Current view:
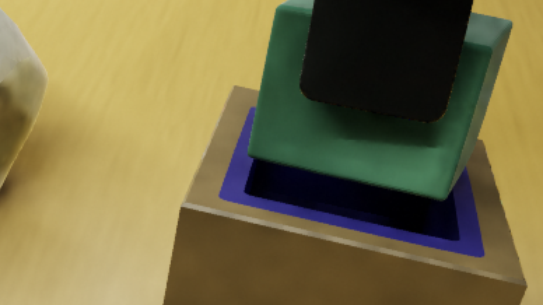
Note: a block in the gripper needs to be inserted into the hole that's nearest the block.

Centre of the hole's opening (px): x=354, y=172
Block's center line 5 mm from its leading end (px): x=372, y=129
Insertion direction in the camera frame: [-0.17, 0.86, 0.49]
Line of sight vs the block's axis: 72 deg
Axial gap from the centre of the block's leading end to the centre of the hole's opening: 3.0 mm
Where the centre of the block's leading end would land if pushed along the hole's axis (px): x=361, y=171
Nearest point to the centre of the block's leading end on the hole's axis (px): x=358, y=157
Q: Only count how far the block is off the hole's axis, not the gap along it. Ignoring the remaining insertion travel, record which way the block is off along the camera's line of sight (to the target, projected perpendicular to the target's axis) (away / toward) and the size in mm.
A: Away, 1.3 mm
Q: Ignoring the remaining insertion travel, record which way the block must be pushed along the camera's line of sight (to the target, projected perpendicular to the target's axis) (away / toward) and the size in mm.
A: Toward, 1.3 mm
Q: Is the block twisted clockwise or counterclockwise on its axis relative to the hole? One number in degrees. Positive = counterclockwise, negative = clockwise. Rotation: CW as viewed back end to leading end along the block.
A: -14
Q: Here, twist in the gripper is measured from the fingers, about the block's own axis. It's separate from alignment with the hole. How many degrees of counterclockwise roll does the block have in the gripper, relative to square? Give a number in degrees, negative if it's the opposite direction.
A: -8
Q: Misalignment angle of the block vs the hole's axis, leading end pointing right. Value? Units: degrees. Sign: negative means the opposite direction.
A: 3
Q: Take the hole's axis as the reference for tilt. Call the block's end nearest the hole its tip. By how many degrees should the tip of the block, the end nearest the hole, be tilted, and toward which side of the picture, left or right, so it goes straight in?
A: 3° to the left
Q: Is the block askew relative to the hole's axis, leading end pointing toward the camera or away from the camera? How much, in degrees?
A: Toward, 4 deg
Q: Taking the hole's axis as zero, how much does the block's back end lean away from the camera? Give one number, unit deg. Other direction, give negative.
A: 4
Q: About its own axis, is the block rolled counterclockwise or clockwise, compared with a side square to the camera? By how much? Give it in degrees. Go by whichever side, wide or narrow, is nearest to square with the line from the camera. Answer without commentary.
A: Clockwise, 9 deg
